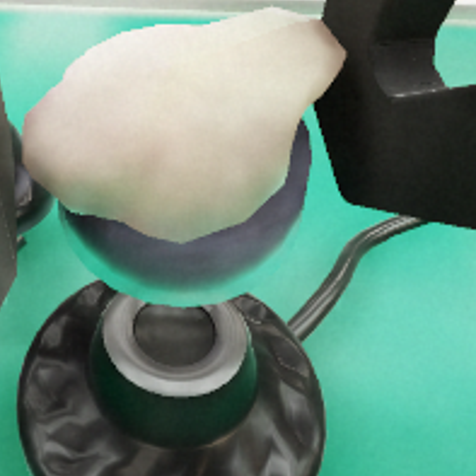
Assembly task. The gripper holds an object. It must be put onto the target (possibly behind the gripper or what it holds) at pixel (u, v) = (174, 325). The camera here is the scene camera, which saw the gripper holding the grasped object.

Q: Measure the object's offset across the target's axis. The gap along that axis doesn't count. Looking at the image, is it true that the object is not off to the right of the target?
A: Yes
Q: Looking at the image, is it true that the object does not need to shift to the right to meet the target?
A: No
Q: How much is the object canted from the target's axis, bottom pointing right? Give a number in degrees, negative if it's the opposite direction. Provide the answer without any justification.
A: +1
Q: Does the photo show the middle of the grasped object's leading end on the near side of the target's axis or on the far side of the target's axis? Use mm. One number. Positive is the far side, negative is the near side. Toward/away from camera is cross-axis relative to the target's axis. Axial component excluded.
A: -1.9
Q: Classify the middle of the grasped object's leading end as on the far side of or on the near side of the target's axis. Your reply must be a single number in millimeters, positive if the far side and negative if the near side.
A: -1.9
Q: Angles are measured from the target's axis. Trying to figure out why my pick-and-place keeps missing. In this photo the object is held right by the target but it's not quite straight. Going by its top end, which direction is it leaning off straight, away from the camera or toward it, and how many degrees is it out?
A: Toward the camera, 14°
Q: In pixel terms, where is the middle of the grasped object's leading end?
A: (178, 192)
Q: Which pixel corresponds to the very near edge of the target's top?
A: (169, 395)
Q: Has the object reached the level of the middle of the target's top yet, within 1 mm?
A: no
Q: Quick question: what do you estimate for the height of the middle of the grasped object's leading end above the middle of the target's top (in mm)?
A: 22.9 mm
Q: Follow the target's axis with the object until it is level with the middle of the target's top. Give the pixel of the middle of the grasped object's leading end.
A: (166, 338)
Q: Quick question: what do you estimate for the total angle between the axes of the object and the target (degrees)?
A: 14°
